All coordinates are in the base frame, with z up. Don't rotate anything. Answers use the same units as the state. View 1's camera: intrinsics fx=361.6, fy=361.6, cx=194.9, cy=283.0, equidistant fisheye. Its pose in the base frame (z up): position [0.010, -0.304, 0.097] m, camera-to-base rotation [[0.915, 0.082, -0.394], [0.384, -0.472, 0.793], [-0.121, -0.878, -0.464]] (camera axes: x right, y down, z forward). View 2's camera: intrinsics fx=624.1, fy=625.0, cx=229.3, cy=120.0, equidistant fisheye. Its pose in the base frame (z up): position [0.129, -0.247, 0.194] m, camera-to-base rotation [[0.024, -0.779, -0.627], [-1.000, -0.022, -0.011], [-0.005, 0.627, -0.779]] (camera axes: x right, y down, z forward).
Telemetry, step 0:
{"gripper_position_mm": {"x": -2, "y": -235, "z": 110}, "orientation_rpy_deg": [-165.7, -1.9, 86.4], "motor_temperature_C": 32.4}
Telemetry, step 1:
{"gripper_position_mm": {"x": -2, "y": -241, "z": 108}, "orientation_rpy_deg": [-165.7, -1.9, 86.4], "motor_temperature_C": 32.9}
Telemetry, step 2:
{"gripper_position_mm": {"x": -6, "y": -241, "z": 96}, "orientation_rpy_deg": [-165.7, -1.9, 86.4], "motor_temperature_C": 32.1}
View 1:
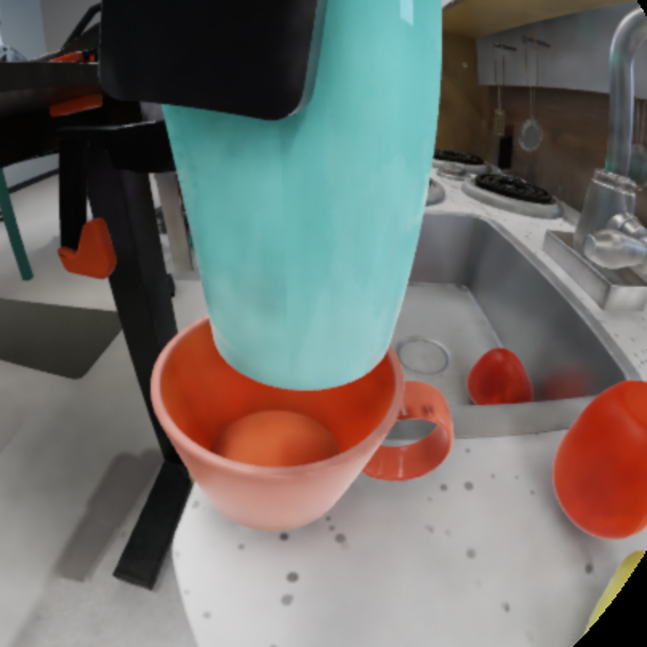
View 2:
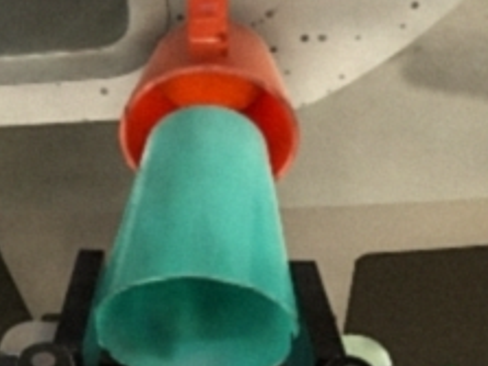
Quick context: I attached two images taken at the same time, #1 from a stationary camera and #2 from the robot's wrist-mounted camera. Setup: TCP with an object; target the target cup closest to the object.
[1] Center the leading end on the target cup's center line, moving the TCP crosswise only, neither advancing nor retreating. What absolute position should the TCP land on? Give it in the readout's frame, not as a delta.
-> {"x": -11, "y": -241, "z": 96}
